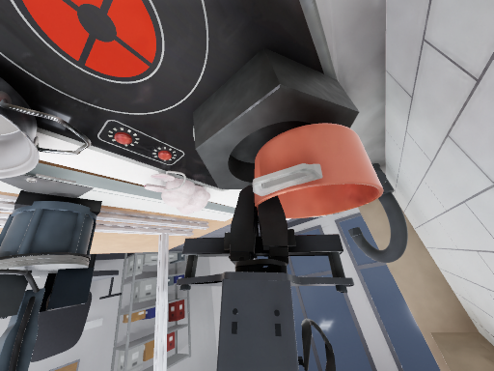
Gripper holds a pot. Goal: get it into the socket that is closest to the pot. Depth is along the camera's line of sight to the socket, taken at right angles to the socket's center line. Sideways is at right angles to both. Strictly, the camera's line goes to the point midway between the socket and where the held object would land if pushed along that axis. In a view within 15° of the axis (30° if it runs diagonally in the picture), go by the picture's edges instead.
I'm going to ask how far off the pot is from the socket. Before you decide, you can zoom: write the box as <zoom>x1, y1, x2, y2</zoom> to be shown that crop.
<zoom>160, 0, 420, 260</zoom>
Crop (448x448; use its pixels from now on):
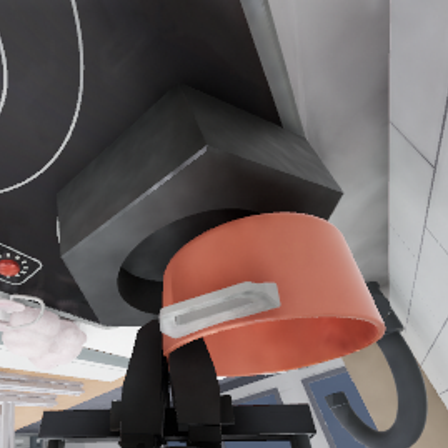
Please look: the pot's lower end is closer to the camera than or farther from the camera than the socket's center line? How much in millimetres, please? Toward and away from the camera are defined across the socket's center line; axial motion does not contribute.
1.1 mm closer
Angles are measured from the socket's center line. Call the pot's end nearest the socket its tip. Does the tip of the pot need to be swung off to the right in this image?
No.
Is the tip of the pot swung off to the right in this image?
Yes.
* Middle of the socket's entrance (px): (198, 274)
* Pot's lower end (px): (246, 267)
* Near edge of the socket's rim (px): (172, 222)
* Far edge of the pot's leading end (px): (253, 298)
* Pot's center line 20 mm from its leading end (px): (253, 305)
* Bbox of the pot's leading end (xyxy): [166, 209, 337, 302]
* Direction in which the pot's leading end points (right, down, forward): [-0.05, -0.92, 0.38]
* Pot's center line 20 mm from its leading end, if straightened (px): (261, 303)
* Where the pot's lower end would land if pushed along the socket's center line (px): (241, 256)
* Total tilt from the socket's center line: 9 degrees
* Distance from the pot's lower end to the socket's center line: 22.0 mm
